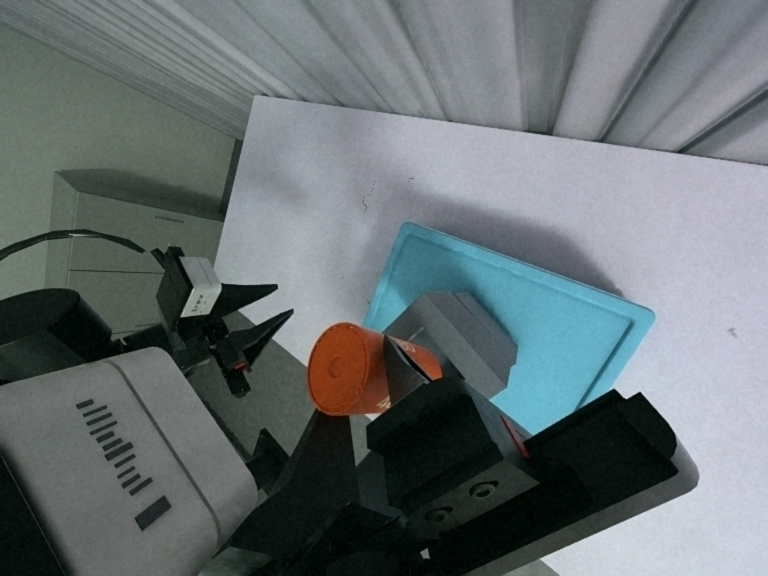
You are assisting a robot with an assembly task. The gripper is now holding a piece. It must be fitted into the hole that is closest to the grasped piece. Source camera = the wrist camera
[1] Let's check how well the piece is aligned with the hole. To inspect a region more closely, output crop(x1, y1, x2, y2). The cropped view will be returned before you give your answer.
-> crop(230, 260, 490, 520)
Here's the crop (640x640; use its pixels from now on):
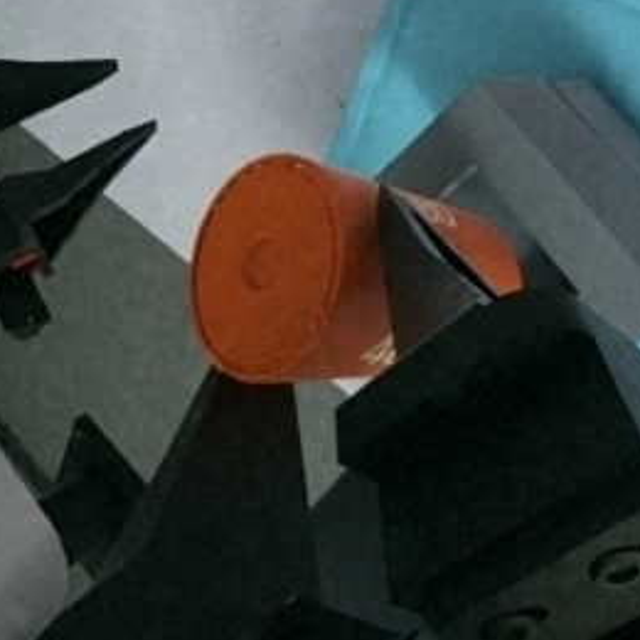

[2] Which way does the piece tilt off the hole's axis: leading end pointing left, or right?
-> right

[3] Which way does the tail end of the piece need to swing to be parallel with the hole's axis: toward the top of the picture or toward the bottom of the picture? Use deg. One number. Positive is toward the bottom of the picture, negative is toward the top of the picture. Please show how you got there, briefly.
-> Leading end at (451, 288)
50 mm back along its center line: (350, 273)
If it were straight, that would be at (370, 354)
The difference has a component of 69.8 px toward the top of the picture
At about 4.13 px/mm, that's 69.8 / 4.13 = 16.9 mm
Its tail end leans asin(16.9 / 50) = 20° that way, so its leading end points toward the bottom of the picture
Answer: 20
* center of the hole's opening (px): (470, 270)
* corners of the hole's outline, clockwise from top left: (376, 250), (473, 163), (581, 293), (467, 376)
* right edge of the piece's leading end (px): (522, 301)
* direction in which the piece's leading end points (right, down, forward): [0.59, 0.33, 0.74]
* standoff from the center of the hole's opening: 17.2 mm
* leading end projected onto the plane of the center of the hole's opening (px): (471, 271)
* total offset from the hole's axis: 0.6 mm
